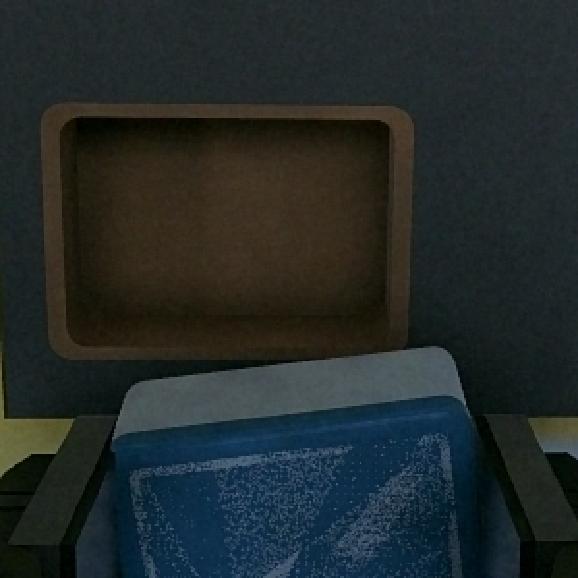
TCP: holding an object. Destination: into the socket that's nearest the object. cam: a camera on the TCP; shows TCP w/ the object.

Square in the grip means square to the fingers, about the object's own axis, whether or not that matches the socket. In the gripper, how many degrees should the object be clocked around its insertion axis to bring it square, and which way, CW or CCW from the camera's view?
7° CW
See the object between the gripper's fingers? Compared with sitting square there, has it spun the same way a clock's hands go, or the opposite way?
It has spun the opposite way to a clock's hands, by 7°.
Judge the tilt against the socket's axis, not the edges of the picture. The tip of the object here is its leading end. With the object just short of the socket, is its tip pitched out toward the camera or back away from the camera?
Out toward the camera
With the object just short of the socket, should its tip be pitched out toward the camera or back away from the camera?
Back away from the camera
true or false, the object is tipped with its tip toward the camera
true
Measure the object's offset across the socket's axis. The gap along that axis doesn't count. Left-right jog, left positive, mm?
12 mm
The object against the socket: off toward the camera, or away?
away
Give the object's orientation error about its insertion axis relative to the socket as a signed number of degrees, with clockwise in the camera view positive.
-7°
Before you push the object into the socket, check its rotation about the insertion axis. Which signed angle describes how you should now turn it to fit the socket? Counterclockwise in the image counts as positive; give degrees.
-7°
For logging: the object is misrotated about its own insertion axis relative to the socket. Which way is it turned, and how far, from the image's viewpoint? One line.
counterclockwise 7 degrees
